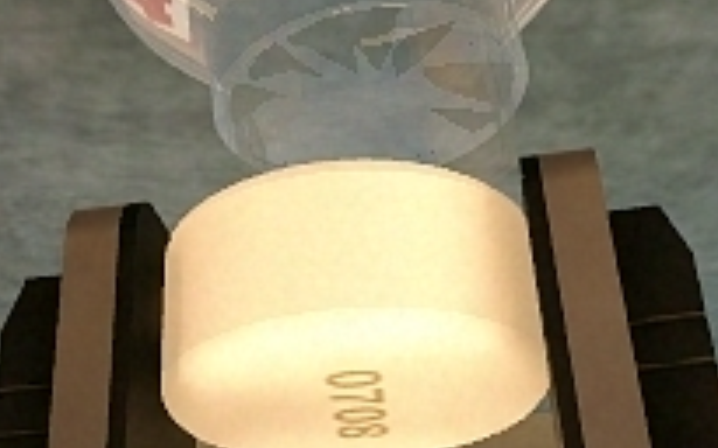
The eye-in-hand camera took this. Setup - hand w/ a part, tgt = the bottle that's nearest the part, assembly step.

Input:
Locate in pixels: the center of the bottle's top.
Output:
(382, 162)
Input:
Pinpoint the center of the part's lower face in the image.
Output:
(350, 246)
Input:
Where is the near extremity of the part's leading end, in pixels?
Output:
(331, 153)
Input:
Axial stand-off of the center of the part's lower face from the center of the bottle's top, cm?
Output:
1.01 cm
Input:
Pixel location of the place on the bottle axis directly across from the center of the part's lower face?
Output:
(397, 247)
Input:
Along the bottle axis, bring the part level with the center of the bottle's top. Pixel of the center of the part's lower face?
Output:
(337, 160)
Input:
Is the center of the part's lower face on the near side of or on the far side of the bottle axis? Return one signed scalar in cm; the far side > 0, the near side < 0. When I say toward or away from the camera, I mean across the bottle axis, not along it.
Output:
-0.18
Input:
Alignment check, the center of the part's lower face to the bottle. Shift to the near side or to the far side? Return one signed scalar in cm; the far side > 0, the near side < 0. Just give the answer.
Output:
+0.18
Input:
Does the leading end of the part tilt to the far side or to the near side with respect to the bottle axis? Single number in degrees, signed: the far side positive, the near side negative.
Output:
-1
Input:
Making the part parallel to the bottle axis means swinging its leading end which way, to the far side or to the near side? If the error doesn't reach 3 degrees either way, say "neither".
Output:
neither
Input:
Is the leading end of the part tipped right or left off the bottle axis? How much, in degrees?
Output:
Right, 5 degrees
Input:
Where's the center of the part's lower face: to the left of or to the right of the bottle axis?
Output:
Left
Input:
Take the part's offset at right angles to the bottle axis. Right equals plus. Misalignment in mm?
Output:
-4.6 mm
